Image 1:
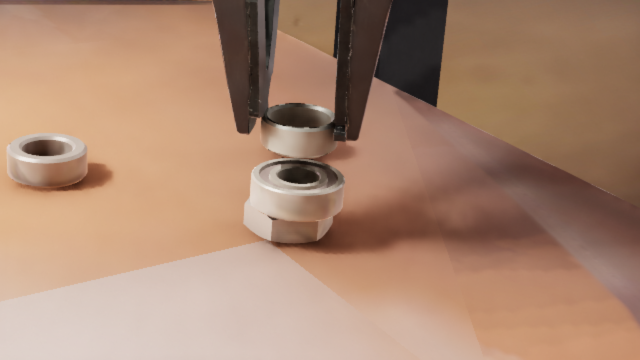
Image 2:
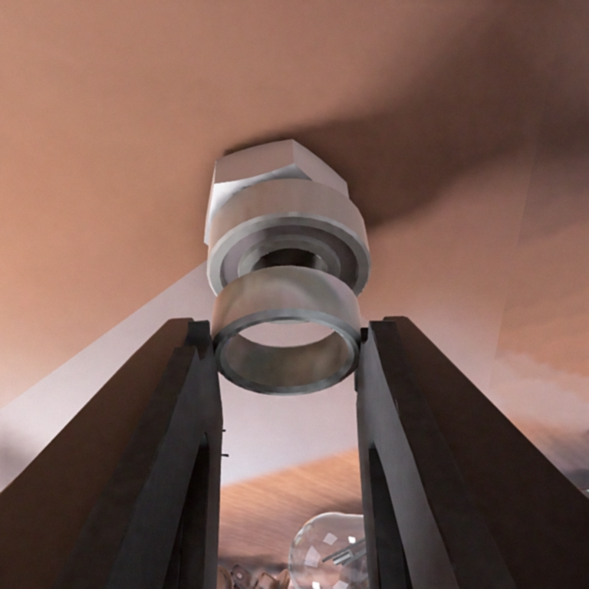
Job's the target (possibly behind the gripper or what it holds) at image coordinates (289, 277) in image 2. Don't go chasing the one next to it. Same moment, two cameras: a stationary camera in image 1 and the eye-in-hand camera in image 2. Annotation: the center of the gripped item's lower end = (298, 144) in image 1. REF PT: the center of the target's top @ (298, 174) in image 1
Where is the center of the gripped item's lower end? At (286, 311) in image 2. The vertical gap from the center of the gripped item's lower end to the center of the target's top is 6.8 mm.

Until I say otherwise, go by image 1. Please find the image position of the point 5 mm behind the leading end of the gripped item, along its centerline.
(300, 123)

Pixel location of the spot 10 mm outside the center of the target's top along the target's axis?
(300, 133)

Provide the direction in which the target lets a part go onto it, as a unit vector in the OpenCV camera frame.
[-0.06, 0.92, 0.38]

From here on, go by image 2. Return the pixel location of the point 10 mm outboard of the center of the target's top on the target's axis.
(290, 339)

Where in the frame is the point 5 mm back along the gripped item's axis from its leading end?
(286, 345)

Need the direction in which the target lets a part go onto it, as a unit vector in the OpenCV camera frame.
[-0.02, -0.76, 0.65]

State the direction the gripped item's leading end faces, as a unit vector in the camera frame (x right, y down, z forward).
[-0.03, -0.77, 0.63]

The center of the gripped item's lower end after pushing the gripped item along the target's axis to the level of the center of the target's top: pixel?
(285, 269)

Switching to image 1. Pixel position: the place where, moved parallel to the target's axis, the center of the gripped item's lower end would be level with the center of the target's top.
(297, 171)

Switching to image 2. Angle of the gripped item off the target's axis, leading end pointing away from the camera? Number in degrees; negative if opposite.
-1

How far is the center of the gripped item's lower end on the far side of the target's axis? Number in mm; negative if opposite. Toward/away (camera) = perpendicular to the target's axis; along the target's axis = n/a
-1.4

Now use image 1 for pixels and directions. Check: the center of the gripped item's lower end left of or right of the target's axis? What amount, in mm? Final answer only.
left, 0.4 mm

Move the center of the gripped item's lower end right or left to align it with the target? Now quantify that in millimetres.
right, 0.4 mm
